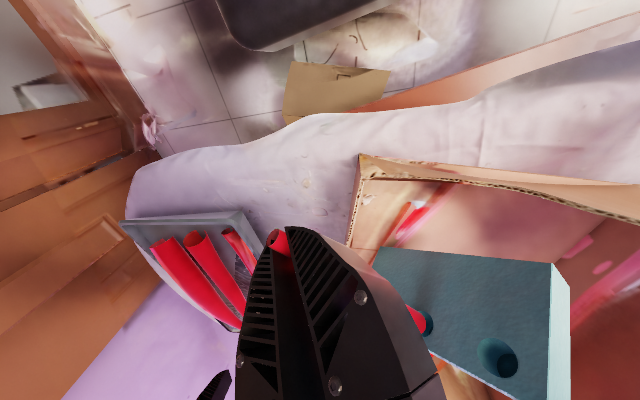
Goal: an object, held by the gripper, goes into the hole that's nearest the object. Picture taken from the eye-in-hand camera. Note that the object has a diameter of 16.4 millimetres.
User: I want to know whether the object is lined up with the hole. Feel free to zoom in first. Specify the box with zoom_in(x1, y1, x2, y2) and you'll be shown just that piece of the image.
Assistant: zoom_in(370, 270, 470, 370)
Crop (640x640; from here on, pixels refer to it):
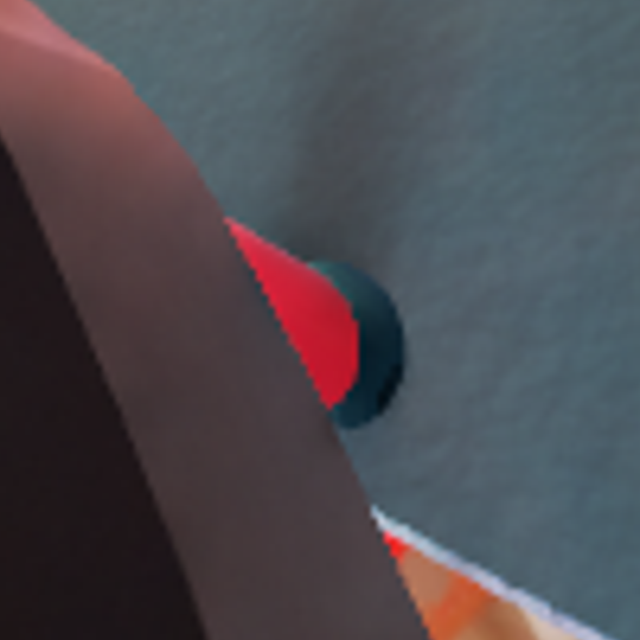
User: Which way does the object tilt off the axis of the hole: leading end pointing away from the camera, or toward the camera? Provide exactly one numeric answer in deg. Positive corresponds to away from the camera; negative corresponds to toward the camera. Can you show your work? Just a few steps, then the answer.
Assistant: If it were straight, the object would be seen about 35° from end-on
It's seen about 27° from end-on
Its back end leans 35 - 27 = 8° toward the camera, so its leading end points away from the camera
Answer: 8
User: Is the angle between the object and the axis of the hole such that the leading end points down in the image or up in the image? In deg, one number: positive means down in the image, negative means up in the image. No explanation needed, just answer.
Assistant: -2
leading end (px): (287, 336)
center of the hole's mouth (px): (328, 341)
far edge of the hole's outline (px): (265, 298)
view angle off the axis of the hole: 34 degrees
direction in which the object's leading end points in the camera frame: [0.69, 0.57, 0.45]
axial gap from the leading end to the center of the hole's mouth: 3.9 mm
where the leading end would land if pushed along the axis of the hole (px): (306, 350)
